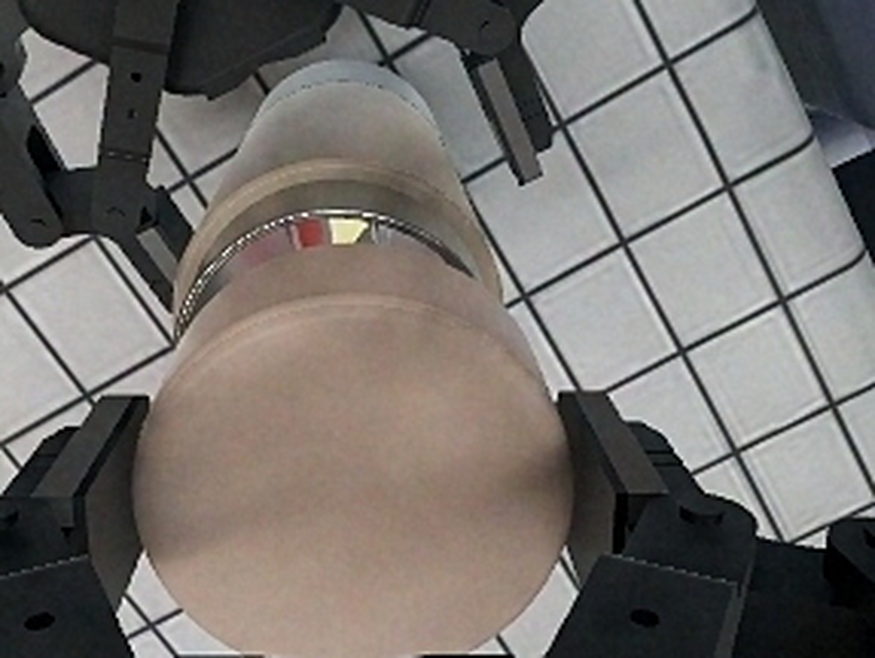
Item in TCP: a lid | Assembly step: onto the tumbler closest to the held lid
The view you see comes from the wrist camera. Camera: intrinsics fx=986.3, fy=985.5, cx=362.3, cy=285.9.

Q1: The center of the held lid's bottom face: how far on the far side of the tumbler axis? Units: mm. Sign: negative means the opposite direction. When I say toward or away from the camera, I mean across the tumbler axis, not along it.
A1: 6.8
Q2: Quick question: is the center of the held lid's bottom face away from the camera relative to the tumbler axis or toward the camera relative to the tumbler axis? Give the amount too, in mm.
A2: 6.8 mm away
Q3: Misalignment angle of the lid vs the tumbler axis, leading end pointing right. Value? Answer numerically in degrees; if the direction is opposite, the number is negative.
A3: 1
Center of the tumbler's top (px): (336, 366)
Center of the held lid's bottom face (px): (354, 423)
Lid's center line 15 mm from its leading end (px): (353, 470)
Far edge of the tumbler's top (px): (335, 509)
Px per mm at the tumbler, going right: 5.8
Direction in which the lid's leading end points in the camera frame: [0.00, -0.34, 0.94]
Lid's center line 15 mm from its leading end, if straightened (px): (354, 470)
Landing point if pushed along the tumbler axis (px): (354, 402)
